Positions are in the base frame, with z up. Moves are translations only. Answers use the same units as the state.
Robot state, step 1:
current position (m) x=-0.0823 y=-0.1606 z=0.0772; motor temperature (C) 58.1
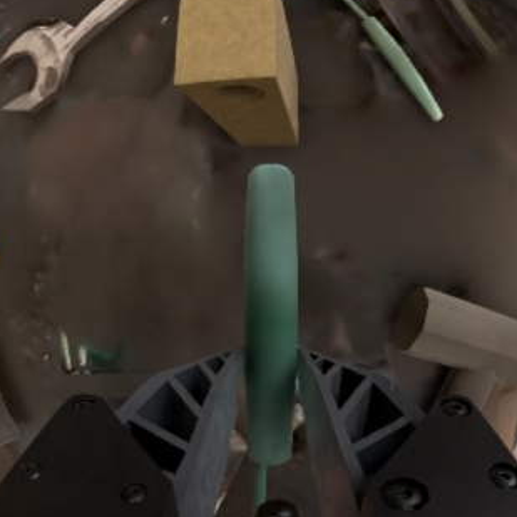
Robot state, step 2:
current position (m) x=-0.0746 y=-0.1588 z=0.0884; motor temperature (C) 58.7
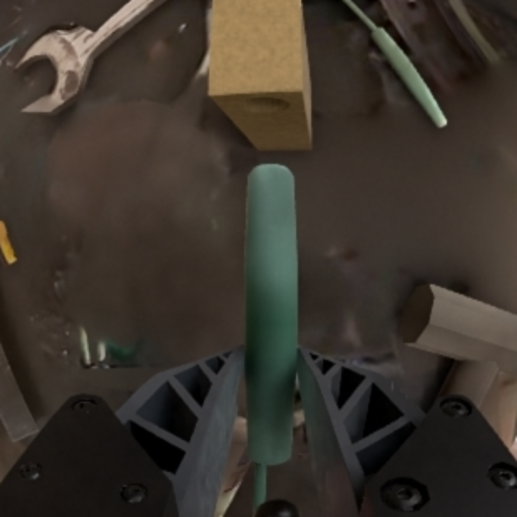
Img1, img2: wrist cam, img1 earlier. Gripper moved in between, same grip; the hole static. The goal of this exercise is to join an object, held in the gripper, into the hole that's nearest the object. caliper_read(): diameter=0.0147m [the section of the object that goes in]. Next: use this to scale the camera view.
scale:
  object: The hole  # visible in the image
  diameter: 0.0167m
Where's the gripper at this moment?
x=-0.0746 y=-0.1588 z=0.0884
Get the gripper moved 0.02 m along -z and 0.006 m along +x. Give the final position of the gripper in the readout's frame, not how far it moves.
x=-0.0686 y=-0.1588 z=0.0684
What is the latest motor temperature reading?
58.7 C
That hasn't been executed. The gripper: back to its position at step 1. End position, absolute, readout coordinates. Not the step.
x=-0.0823 y=-0.1606 z=0.0772
